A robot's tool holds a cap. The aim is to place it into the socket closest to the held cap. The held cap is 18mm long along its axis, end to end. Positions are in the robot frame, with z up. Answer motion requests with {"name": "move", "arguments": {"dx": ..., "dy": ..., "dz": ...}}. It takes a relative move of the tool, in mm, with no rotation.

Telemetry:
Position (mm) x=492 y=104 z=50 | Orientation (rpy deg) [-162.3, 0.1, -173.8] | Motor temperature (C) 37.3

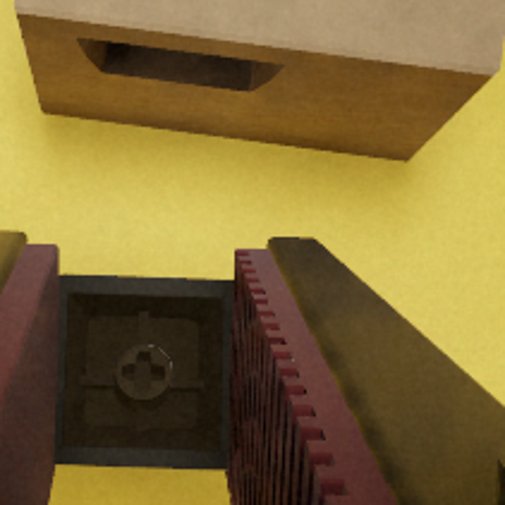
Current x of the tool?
492
